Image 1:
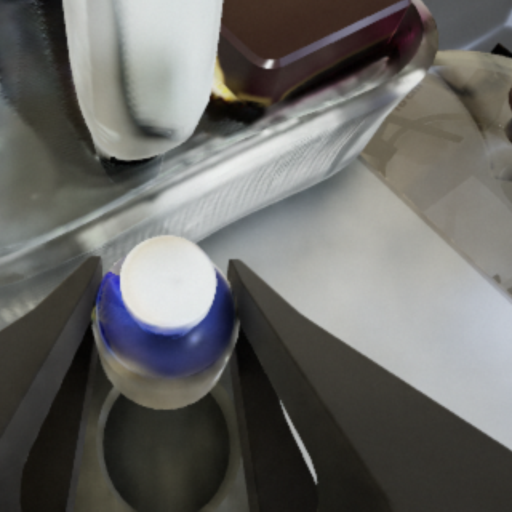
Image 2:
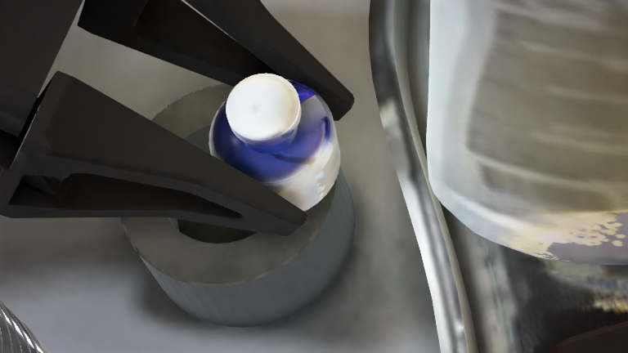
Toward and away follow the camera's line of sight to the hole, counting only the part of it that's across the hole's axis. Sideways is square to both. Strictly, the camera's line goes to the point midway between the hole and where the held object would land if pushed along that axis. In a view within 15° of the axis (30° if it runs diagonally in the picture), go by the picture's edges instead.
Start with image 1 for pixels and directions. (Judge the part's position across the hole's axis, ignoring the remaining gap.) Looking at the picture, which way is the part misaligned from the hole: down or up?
Up

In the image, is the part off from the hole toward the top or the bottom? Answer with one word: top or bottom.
top

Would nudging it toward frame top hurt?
Yes

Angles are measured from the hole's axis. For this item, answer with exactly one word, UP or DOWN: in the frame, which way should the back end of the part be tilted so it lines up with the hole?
DOWN

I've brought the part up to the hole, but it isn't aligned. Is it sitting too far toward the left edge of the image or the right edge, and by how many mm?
The left edge, 2.1 mm

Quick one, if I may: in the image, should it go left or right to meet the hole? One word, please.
right

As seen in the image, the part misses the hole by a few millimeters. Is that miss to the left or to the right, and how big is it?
To the left, 2.1 mm
